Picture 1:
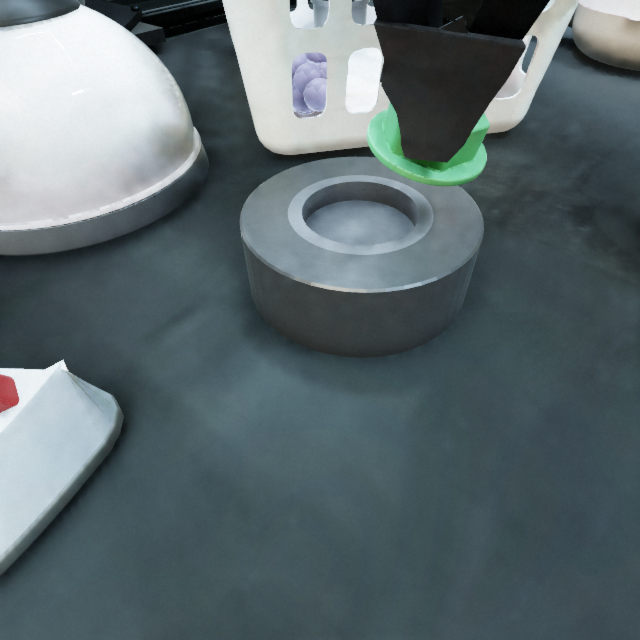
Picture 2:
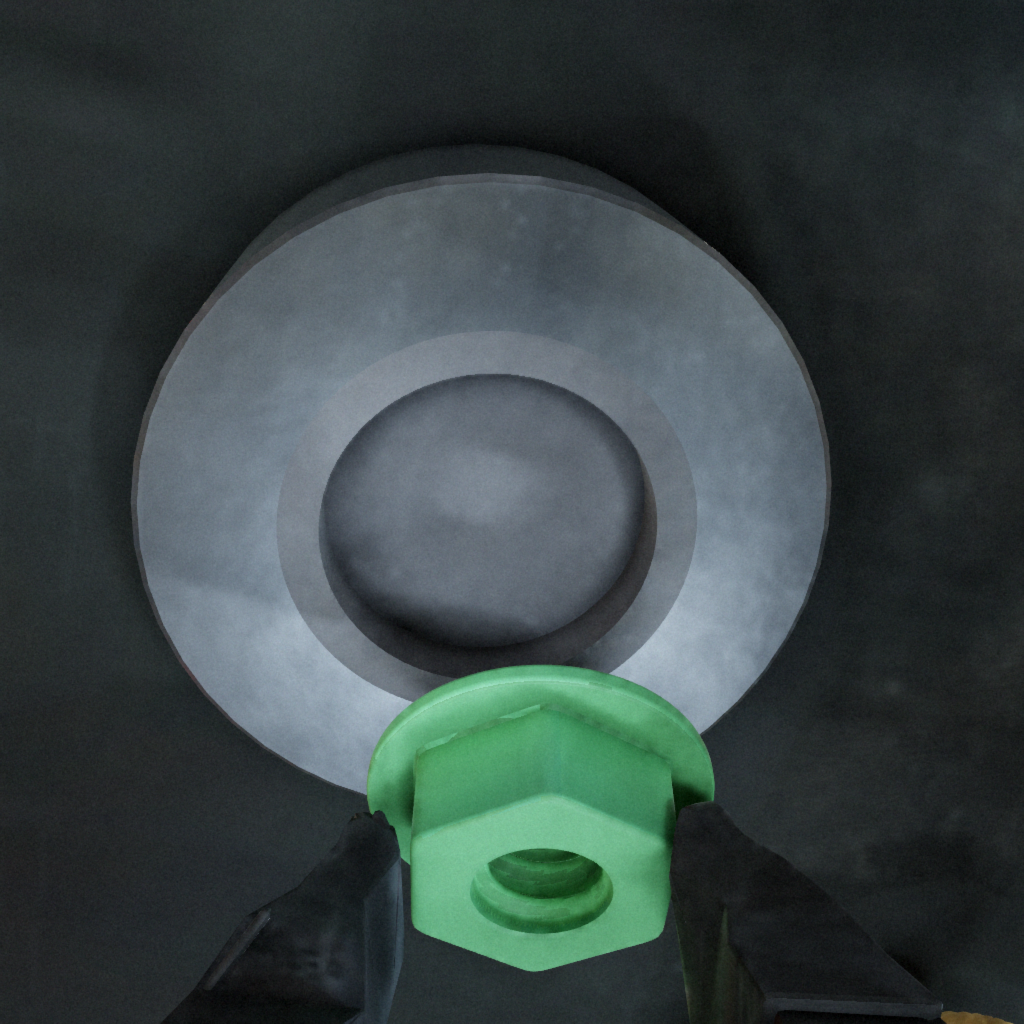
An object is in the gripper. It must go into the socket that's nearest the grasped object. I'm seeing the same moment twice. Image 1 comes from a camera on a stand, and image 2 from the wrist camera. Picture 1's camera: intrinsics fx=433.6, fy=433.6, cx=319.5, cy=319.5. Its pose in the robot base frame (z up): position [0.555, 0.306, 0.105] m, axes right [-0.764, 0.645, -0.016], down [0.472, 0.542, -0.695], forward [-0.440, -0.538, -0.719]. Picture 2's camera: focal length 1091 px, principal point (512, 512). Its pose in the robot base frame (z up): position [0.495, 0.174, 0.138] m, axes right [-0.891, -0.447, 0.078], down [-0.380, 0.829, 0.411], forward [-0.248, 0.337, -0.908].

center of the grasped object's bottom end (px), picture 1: (425, 147)
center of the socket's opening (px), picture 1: (360, 210)
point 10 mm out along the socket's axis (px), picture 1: (361, 182)
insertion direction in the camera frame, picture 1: [0.02, 0.69, 0.72]
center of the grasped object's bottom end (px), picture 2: (539, 784)
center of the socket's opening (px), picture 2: (489, 536)
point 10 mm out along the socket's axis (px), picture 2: (495, 578)
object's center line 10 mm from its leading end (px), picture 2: (541, 869)
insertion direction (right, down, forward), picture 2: [-0.08, -0.41, 0.91]
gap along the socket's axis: 22.1 mm
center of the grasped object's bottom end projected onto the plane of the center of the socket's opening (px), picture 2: (521, 665)
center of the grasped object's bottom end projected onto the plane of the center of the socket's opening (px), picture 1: (414, 215)
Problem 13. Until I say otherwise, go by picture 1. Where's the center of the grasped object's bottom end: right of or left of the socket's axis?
right
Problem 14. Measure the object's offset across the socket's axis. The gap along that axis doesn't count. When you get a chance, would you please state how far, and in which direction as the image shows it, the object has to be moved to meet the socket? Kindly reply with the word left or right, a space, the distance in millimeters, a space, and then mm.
left 17.5 mm
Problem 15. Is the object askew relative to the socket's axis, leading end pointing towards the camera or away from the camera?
away
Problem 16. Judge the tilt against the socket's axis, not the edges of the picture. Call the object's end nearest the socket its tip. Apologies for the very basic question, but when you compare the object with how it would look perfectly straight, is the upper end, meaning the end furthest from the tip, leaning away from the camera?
No
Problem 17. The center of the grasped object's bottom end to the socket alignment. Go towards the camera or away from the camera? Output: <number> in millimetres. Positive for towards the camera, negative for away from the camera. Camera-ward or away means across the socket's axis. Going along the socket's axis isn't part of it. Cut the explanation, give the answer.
-0.6
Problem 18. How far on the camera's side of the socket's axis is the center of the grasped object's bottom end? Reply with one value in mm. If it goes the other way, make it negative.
0.6
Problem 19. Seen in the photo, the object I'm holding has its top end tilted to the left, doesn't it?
No
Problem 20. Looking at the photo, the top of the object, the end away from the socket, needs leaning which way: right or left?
left
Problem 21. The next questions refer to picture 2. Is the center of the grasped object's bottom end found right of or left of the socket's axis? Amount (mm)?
right, 1.4 mm
